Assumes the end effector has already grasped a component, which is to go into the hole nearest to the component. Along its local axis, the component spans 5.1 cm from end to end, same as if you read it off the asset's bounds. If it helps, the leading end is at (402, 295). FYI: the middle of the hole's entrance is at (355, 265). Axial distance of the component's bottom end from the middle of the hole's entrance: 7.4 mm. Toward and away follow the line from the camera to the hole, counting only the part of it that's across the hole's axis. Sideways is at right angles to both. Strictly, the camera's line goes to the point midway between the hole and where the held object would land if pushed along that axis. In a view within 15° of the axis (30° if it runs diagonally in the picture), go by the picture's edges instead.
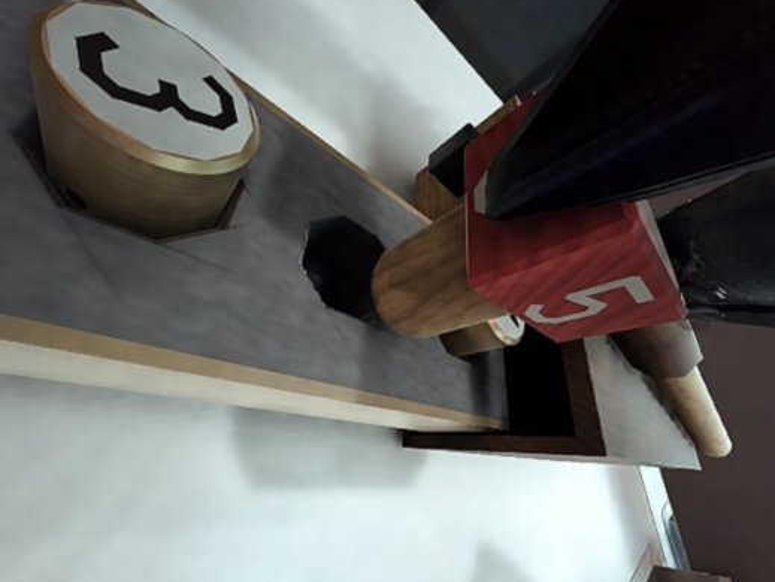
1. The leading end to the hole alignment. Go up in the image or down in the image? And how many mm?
up, 12.6 mm

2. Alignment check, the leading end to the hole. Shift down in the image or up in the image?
up

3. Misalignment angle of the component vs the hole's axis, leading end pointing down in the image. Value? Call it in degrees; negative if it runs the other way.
-1

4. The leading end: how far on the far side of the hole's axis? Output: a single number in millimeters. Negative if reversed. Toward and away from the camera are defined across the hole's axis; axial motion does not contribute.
2.8

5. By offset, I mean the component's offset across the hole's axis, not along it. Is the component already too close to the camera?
No

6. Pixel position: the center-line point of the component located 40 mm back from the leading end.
(562, 226)

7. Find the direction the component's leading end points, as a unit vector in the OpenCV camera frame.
[-0.69, 0.27, 0.67]

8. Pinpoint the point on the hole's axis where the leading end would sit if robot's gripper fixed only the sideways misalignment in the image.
(372, 254)

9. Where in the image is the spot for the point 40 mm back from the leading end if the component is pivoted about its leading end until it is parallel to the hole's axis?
(561, 224)

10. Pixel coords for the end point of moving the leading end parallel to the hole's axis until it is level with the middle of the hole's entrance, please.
(384, 303)
